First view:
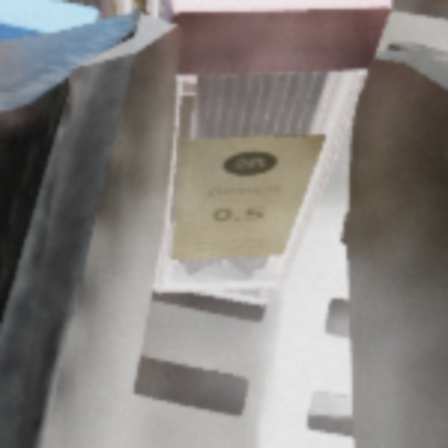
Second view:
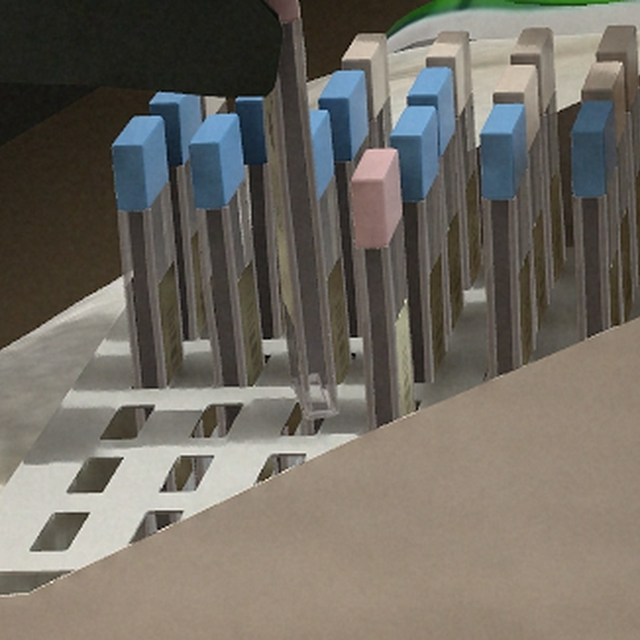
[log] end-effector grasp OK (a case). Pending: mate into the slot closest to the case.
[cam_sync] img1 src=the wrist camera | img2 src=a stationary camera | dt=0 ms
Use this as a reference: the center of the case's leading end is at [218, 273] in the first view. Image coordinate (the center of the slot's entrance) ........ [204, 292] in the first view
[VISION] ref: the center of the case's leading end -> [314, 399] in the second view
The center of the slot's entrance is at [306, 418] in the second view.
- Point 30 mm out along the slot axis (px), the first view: [206, 209]
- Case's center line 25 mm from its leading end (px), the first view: [233, 207]
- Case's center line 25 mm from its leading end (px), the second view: [299, 245]
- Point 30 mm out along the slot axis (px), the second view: [292, 231]
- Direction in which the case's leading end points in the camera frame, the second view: [0.10, 0.94, 0.34]
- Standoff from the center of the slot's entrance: 4 mm
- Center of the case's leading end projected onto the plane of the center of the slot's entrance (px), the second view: [316, 421]
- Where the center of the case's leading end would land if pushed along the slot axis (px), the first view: [217, 282]

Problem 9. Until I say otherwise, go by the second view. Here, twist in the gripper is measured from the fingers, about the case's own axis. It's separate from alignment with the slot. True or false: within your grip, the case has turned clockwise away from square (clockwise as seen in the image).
False

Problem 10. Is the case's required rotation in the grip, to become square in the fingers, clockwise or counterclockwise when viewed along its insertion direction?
Clockwise

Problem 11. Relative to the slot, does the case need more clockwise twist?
Yes.

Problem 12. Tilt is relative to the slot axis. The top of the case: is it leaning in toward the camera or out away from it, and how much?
In toward the camera, 3 degrees

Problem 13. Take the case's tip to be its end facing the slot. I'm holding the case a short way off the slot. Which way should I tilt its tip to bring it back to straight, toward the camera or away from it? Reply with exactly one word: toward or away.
toward

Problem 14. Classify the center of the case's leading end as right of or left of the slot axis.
Right

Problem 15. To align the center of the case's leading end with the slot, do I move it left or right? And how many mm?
2 mm left

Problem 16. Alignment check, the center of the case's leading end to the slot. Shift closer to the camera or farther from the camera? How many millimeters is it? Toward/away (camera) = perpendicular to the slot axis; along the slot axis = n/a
2 mm farther

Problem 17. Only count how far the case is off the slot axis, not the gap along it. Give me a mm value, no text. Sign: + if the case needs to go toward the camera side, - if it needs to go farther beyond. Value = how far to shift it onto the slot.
-2

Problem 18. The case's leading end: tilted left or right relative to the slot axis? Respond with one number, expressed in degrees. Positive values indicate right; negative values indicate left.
1

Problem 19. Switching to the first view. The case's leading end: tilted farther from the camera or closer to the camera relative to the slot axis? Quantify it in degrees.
1 degree farther

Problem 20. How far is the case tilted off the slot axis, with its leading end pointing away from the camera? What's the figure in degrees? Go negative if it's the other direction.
1
